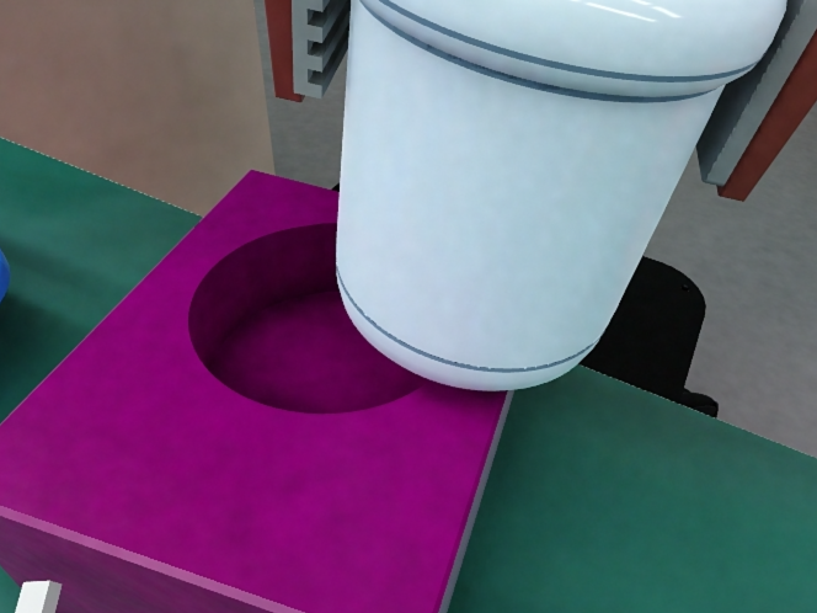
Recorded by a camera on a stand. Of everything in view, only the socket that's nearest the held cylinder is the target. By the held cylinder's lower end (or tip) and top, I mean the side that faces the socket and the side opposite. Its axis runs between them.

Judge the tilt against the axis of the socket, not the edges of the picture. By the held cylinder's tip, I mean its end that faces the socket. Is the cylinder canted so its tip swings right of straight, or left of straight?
Left

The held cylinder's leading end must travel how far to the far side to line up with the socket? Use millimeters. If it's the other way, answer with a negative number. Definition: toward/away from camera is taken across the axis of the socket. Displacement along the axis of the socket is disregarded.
0.3
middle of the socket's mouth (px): (331, 305)
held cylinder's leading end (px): (469, 298)
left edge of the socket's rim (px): (191, 296)
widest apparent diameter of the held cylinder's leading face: 254 px
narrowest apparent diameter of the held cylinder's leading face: 167 px
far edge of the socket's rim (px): (344, 223)
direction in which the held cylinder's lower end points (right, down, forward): [-0.17, 0.68, 0.72]
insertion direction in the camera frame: [-0.09, 0.68, 0.73]
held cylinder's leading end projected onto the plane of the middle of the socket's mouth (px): (466, 314)
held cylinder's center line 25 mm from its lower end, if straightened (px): (487, 184)
